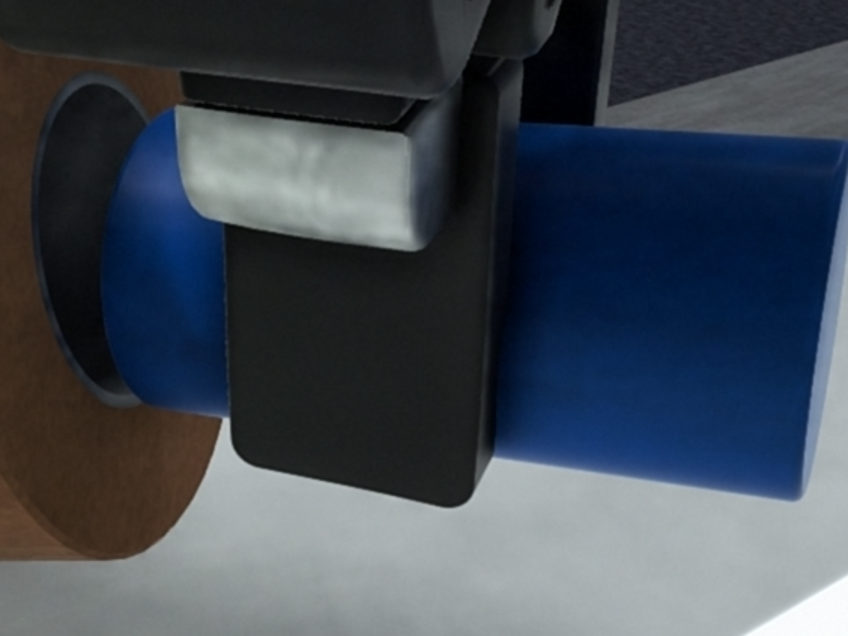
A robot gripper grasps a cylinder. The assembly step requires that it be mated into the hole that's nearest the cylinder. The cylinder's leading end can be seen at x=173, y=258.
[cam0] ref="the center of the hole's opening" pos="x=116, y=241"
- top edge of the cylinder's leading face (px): x=181, y=104
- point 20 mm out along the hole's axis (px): x=306, y=222
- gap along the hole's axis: 5.4 mm
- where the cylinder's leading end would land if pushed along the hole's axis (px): x=124, y=263
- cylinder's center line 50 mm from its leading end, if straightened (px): x=704, y=209

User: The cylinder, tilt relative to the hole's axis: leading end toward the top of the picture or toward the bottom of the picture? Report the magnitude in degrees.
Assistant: up, 10°

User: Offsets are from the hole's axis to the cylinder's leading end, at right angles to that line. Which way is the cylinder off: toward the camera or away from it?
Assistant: Away from the camera, 1.2 mm.

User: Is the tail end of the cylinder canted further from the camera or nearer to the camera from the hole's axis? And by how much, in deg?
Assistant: nearer, 3°

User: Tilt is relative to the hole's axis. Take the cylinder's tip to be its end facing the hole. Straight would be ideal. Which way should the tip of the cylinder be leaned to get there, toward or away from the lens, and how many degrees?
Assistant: Toward the lens, 3°
